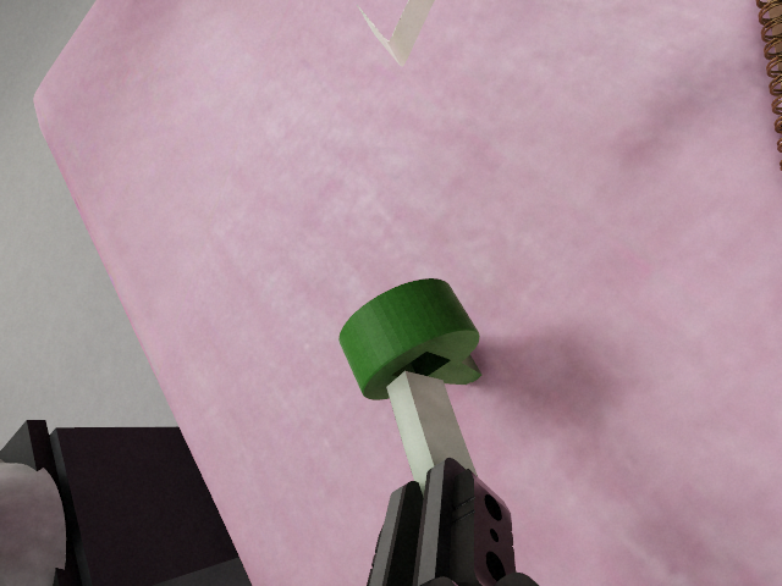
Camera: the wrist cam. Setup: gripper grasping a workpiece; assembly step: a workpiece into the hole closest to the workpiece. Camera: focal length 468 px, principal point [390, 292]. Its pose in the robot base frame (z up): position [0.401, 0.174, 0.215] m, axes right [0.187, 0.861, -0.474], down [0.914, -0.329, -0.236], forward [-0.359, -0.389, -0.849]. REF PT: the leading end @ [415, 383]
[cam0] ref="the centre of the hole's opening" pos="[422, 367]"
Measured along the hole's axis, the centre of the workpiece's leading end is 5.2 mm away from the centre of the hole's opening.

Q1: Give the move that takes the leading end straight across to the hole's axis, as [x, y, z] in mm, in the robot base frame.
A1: [-0.9, 3.2, -5.6]
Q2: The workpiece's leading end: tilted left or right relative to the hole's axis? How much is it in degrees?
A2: right, 6°
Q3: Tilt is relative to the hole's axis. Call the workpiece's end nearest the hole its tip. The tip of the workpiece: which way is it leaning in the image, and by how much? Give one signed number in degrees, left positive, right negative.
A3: -6°
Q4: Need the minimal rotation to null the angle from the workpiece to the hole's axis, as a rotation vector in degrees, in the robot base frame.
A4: [-4, 13, 2]
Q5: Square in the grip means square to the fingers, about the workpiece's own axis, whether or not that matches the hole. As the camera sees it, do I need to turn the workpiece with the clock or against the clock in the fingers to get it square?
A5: with
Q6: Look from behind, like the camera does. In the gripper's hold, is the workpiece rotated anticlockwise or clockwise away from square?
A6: It's rotated anticlockwise by 5 degrees.
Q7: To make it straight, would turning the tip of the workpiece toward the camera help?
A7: Yes
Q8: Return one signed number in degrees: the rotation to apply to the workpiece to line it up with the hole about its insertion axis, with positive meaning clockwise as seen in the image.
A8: 14
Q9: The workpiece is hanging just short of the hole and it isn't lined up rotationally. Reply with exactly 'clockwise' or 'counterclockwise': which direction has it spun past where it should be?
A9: counterclockwise
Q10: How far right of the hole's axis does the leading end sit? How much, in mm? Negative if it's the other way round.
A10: -5
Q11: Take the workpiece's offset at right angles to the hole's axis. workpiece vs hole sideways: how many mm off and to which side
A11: 5 mm, left
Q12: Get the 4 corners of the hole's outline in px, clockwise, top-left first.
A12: [391, 375], [426, 351], [451, 360], [419, 381]
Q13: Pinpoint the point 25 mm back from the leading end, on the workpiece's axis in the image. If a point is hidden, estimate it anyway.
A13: [440, 451]
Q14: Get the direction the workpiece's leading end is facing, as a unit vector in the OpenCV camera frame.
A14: [-0.28, -0.72, 0.63]
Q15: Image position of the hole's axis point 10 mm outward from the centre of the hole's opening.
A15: [435, 391]
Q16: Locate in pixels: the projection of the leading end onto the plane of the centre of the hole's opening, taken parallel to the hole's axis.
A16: [408, 370]
